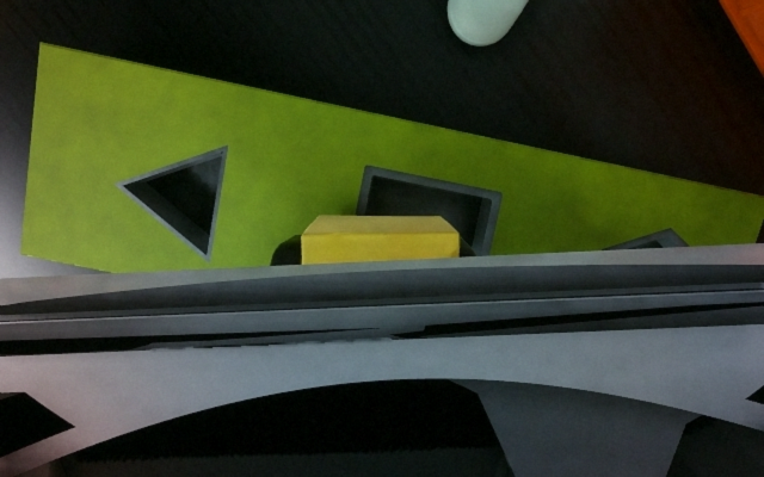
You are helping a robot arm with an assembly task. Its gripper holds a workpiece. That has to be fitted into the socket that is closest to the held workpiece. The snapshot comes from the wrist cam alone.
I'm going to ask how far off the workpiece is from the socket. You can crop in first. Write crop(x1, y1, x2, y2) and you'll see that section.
crop(160, 10, 560, 410)
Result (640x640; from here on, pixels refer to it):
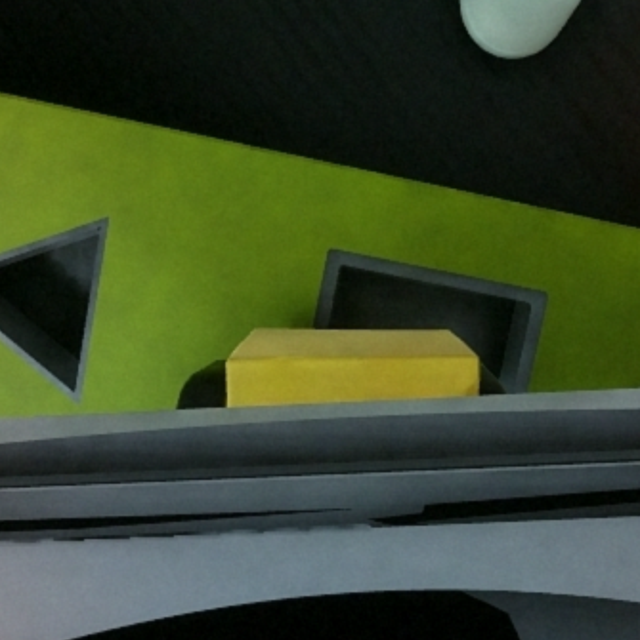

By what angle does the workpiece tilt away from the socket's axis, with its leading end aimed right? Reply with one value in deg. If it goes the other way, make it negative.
-1

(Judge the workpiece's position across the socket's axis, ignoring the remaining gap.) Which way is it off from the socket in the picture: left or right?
Left

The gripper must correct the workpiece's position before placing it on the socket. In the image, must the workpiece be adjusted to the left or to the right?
To the right

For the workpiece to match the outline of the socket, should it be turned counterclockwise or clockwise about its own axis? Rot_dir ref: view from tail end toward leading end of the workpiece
Clockwise

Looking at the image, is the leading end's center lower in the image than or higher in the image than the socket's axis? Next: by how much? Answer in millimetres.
6.8 mm lower

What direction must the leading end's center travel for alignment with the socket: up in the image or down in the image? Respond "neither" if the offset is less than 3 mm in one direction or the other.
Up
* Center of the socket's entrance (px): (416, 379)
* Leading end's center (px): (353, 424)
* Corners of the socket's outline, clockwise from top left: (339, 263), (537, 304), (491, 489), (301, 450)
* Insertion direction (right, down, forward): [0.00, -0.17, 0.98]

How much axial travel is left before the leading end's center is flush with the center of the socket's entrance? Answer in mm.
Unclear when looking along the axis: roughly 0 to 8 mm. A look from the side would settle it.
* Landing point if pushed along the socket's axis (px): (354, 416)
